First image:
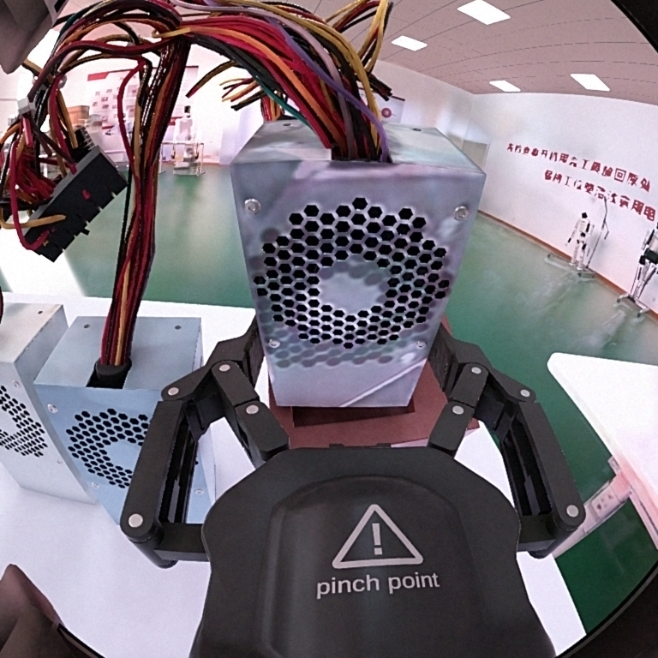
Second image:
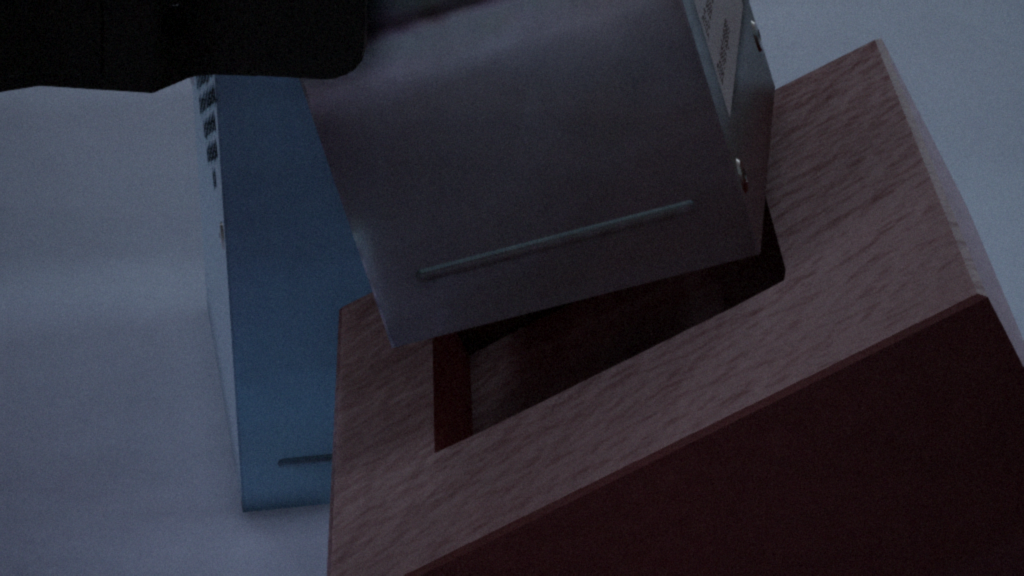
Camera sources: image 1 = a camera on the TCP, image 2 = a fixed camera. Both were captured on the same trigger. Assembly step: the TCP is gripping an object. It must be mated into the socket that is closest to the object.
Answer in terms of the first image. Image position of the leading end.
(341, 365)
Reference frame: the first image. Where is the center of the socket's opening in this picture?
(349, 376)
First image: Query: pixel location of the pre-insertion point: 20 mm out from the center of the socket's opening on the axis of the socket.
(351, 364)
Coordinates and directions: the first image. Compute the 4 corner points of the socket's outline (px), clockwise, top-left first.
(286, 342), (397, 332), (416, 412), (292, 427)
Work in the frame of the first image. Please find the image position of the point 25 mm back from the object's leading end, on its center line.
(343, 342)
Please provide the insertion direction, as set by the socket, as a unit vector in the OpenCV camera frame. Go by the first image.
[-0.02, 0.52, 0.85]
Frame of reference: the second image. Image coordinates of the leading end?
(592, 212)
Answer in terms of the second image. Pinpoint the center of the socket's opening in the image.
(598, 283)
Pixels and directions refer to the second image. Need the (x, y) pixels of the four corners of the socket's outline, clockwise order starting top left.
(431, 286), (746, 128), (788, 279), (434, 454)
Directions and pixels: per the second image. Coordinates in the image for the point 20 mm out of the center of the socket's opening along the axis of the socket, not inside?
(545, 186)
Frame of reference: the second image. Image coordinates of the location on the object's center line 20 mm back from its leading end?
(558, 107)
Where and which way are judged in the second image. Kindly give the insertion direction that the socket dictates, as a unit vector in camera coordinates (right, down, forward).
[0.46, 0.84, 0.30]
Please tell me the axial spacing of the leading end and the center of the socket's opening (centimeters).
1.04
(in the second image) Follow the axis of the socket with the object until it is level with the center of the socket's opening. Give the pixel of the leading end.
(619, 262)
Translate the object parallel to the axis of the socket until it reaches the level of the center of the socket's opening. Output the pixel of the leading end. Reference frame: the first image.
(340, 372)
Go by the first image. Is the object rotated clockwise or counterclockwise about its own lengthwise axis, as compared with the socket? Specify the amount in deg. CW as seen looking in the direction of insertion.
7° clockwise
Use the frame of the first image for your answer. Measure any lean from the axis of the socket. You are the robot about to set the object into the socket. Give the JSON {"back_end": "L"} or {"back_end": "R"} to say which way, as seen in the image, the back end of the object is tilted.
{"back_end": "L"}
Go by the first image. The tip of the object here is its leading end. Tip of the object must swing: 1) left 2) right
1
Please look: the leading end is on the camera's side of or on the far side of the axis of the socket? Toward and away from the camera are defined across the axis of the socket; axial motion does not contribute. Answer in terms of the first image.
far side
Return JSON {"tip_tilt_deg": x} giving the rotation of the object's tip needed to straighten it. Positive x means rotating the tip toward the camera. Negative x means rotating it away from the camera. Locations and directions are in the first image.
{"tip_tilt_deg": -10}
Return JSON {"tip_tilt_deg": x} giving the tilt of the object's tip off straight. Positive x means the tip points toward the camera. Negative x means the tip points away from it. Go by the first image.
{"tip_tilt_deg": 10}
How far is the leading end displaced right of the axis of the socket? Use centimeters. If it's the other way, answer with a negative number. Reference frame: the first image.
-0.62
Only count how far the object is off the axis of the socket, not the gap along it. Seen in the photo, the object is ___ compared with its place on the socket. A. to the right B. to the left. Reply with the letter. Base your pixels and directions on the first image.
B
